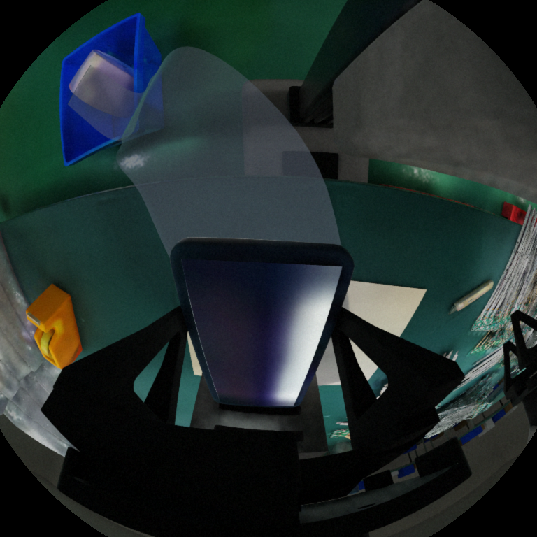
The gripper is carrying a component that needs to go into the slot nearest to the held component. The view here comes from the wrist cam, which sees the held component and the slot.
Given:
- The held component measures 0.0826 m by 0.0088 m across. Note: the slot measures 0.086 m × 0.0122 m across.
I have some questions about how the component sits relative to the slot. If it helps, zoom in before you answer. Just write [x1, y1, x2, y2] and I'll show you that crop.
[100, 210, 420, 530]
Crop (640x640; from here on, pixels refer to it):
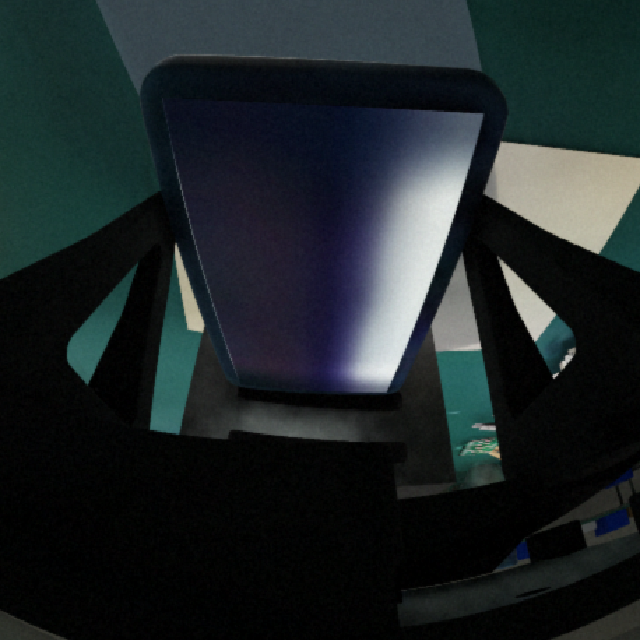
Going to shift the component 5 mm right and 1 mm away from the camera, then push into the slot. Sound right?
Not yet. Swing the component's rear end 6° right and 6° away from the camera, pivoting on its leading end. Then make that move, and slide it straight in.
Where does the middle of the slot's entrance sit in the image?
(320, 397)
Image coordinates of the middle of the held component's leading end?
(313, 387)
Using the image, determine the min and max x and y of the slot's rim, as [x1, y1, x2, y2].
[236, 378, 402, 410]
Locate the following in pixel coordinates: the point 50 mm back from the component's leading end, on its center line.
(314, 343)
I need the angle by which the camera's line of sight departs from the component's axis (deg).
21°
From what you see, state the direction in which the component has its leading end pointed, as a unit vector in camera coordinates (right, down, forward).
[-0.05, 0.84, 0.55]
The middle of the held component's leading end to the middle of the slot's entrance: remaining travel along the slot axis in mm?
12 mm
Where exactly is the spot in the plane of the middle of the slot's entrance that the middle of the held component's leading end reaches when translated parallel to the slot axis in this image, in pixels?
(310, 396)
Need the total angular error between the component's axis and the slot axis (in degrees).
8°
